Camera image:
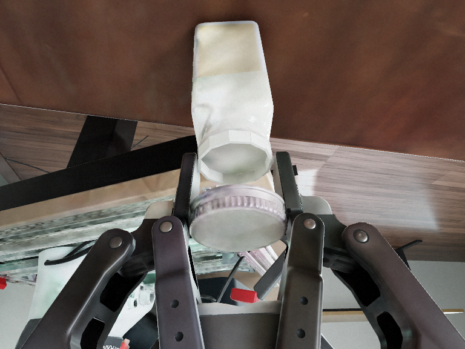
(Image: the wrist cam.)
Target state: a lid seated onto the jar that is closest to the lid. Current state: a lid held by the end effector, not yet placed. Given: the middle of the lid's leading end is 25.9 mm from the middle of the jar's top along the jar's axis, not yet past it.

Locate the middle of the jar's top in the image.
[235, 165]
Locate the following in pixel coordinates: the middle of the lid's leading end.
[237, 212]
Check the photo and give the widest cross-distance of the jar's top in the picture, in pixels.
75
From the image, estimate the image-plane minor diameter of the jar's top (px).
44
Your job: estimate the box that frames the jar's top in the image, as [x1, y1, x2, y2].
[197, 141, 272, 185]
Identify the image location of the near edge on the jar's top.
[233, 141]
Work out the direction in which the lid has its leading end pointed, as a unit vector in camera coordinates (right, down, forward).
[-0.03, -0.78, 0.63]
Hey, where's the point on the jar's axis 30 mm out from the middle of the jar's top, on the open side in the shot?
[238, 220]
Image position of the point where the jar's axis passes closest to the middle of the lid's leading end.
[237, 212]
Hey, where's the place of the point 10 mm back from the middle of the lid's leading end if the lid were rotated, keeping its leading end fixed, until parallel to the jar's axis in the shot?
[238, 233]
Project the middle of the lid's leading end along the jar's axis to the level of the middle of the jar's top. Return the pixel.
[234, 165]
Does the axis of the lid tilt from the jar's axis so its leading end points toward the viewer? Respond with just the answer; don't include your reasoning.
No
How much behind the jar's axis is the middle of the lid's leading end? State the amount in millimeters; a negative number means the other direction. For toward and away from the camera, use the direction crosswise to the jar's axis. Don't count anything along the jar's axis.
0
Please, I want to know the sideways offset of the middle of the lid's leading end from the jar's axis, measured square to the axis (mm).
0
